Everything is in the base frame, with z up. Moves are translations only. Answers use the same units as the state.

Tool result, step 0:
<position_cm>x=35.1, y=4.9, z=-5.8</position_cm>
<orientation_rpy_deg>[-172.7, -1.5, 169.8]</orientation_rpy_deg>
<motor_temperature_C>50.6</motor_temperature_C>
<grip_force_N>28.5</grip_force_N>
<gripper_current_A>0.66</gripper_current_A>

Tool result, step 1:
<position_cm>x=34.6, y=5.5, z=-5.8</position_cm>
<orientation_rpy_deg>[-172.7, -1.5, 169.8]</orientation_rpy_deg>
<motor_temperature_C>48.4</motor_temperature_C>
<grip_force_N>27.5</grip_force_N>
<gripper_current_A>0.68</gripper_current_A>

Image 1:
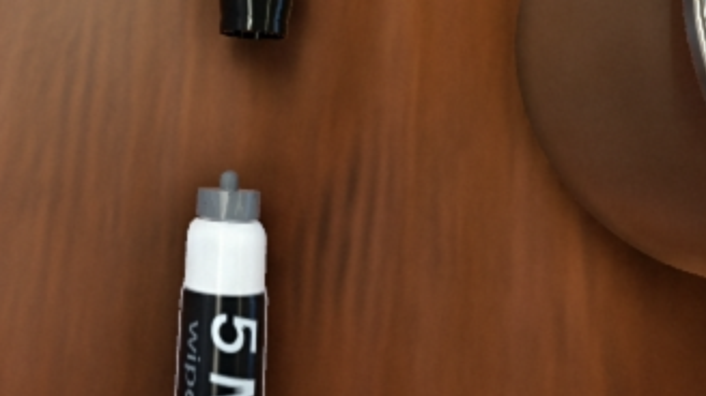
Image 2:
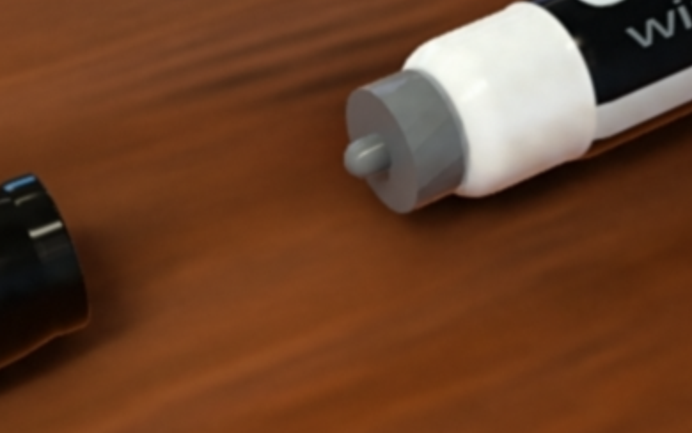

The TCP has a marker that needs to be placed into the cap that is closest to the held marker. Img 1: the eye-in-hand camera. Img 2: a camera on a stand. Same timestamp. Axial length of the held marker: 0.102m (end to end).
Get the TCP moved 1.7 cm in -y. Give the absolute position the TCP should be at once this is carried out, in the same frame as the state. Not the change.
x=34.6, y=3.8, z=-5.8
